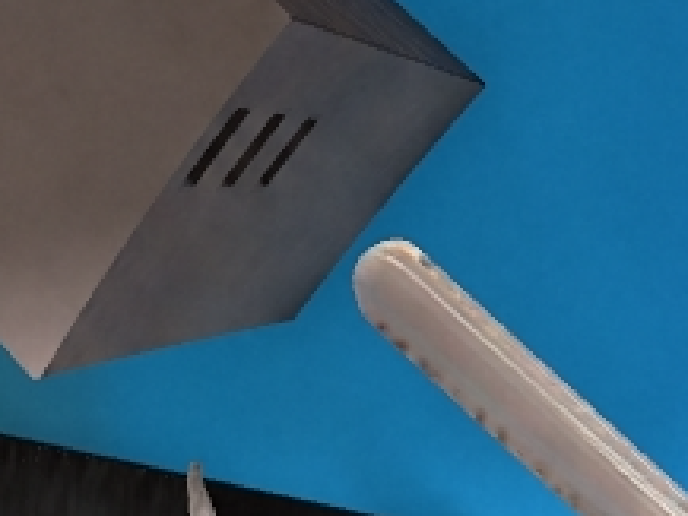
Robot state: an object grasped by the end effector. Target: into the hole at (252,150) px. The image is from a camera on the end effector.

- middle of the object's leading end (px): (364,254)
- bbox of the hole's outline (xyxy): [218, 112, 286, 186]
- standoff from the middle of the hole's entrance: 22.6 mm
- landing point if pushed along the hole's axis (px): (237,131)
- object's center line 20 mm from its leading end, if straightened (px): (487,370)
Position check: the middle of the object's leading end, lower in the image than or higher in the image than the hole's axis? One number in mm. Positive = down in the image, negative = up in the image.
-0.3
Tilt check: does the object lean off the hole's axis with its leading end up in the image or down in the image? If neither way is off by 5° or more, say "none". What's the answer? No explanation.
none
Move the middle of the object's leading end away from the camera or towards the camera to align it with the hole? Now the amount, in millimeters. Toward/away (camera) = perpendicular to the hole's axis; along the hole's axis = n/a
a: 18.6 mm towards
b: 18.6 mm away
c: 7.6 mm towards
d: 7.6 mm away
d
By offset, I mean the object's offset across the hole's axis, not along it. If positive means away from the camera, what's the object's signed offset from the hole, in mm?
-7.6 mm
